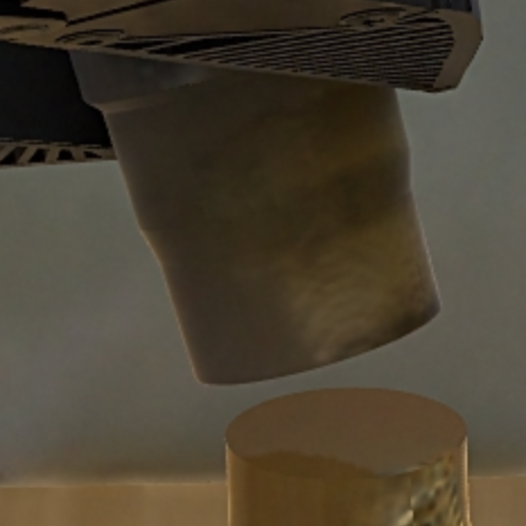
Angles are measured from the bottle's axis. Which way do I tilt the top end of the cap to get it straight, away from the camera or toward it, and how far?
Toward the camera, 11 degrees

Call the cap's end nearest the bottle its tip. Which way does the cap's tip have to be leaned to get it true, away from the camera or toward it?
Away

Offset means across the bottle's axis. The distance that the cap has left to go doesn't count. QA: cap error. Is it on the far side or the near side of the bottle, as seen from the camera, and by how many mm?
Near side, 1.0 mm

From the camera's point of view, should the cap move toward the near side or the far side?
Toward the far side.

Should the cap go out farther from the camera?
Yes

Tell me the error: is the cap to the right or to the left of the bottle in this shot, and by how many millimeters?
To the left, 2.4 millimeters

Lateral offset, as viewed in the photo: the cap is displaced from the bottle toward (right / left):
Left

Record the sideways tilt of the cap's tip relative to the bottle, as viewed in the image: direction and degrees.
Right, 15°

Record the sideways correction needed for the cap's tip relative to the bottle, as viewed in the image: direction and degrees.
Left, 15°
